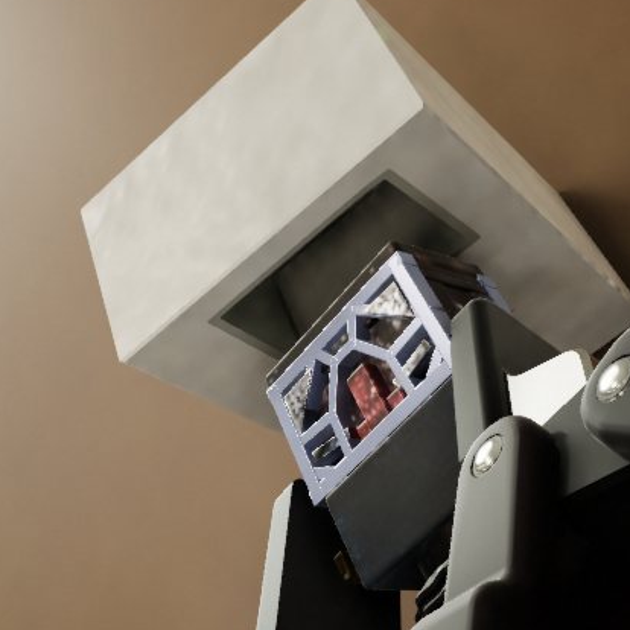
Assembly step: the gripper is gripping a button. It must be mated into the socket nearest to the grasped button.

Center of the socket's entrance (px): (346, 278)
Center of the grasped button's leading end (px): (369, 320)
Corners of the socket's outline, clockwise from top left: (217, 317), (388, 174), (469, 240), (309, 367)
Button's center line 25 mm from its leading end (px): (437, 439)
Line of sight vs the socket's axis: 51°
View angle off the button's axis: 57°
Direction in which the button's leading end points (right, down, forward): [-0.38, -0.69, 0.61]
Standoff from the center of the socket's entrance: 3.9 mm
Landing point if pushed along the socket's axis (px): (361, 303)
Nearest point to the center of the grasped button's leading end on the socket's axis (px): (354, 295)

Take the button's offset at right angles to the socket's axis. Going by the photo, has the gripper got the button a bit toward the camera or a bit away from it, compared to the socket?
A bit away from the camera, 7.9 mm.

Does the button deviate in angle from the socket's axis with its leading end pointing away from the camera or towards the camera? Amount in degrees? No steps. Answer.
Towards, 4°

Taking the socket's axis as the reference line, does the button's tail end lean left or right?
Right

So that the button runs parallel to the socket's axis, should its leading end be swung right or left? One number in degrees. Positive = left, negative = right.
-3

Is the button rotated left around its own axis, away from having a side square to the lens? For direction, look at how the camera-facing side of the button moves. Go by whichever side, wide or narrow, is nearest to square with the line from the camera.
Yes

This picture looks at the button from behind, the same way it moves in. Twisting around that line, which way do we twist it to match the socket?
Clockwise.
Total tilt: 5°
